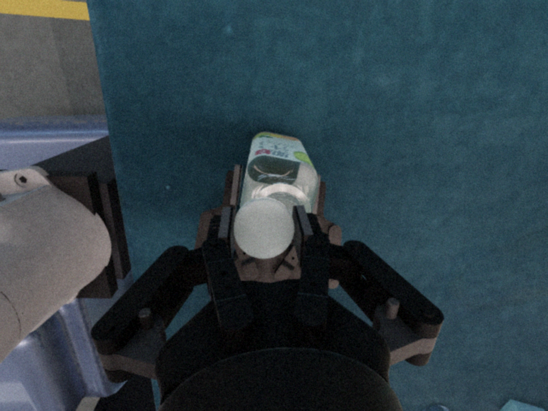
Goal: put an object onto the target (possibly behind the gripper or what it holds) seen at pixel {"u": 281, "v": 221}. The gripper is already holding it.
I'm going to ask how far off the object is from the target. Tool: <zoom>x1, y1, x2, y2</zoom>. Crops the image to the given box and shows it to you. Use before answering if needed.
<zoom>210, 180, 330, 300</zoom>
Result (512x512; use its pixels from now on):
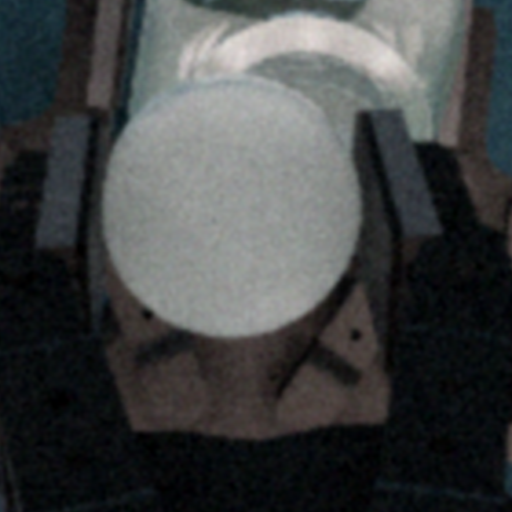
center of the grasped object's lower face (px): (229, 197)
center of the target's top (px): (304, 176)
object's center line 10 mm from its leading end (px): (232, 210)
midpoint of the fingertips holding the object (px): (230, 185)
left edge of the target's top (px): (202, 179)
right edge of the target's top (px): (407, 173)
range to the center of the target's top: 22.0 cm
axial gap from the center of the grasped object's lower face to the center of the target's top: 5.7 mm
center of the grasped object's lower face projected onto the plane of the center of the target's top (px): (230, 182)
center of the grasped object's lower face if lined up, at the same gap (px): (306, 191)
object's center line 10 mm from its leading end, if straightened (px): (228, 226)
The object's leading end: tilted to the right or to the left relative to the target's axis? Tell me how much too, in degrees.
3° left
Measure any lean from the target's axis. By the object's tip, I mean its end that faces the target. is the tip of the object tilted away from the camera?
yes
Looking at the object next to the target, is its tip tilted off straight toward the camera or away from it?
Its tip is tilted off away from the camera.
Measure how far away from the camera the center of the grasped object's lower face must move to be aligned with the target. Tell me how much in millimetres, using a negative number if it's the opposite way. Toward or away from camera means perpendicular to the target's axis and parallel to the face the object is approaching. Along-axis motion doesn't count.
-0.6
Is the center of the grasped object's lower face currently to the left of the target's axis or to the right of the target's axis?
left
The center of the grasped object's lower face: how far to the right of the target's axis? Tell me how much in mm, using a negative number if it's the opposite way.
-11.9
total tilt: 15°
